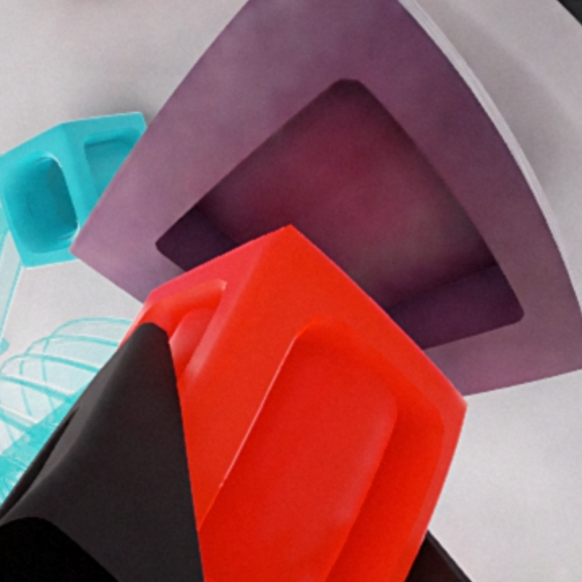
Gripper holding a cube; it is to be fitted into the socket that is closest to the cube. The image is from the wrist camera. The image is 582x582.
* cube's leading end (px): (303, 338)
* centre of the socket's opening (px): (336, 276)
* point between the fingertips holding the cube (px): (249, 424)
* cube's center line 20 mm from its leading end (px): (252, 446)
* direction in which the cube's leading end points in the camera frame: [0.46, -0.83, 0.31]
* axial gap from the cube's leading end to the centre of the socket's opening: 8 mm
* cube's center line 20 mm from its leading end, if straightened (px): (268, 448)
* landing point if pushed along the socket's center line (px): (313, 300)
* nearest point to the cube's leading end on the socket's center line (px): (327, 317)

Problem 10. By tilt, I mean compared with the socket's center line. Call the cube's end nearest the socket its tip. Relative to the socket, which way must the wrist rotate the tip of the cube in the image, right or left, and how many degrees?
Left, 8 degrees

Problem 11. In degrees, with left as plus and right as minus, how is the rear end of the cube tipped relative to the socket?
+8°

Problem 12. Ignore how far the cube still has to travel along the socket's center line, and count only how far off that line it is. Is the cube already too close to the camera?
No

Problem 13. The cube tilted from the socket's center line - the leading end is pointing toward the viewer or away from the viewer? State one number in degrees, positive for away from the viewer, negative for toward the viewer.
-10

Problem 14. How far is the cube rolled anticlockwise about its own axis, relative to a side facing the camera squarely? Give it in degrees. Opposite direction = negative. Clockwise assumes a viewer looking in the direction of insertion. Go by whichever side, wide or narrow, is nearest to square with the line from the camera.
-34

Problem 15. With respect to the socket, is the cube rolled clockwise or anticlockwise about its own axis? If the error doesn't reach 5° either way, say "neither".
neither
